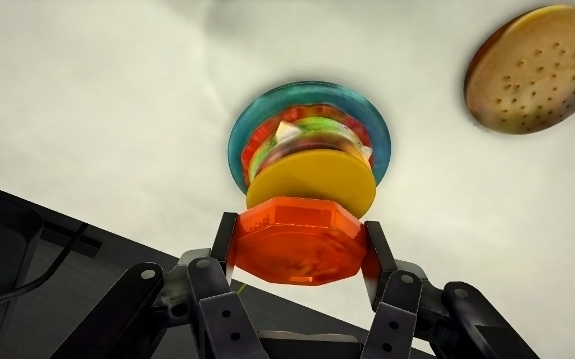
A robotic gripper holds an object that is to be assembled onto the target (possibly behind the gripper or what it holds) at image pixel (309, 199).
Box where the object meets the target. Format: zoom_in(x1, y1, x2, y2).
zoom_in(190, 89, 460, 359)
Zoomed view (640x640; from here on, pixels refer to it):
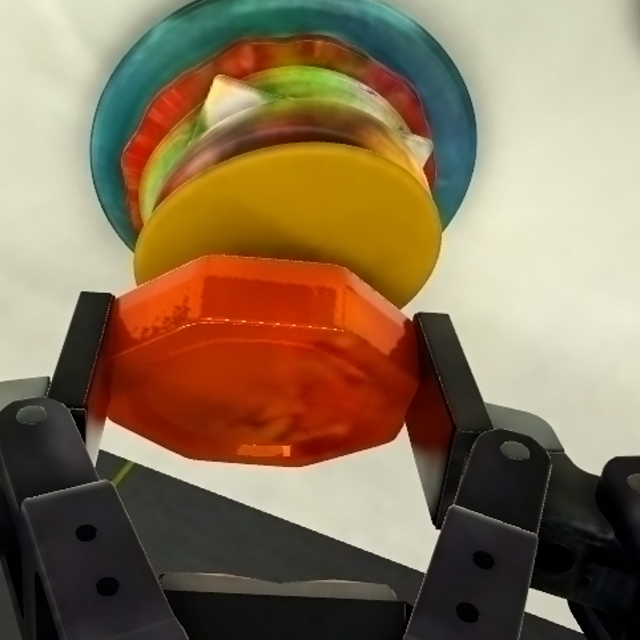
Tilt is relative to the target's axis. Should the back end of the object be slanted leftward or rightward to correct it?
It should be slanted rightward.
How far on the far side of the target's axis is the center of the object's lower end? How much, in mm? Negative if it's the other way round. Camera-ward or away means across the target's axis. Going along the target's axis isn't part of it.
3.9
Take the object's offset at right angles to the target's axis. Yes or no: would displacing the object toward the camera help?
Yes
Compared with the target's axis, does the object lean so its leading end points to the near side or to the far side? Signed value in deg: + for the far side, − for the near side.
-14
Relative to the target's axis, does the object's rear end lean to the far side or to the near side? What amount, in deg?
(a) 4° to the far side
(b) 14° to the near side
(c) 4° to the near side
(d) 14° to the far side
d
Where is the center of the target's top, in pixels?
[283, 260]
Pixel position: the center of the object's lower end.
[259, 340]
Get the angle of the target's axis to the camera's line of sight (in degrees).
40°
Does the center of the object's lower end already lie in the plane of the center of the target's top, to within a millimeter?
No
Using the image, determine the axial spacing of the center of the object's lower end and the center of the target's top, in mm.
21.0 mm
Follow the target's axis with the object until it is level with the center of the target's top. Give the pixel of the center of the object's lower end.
[258, 274]
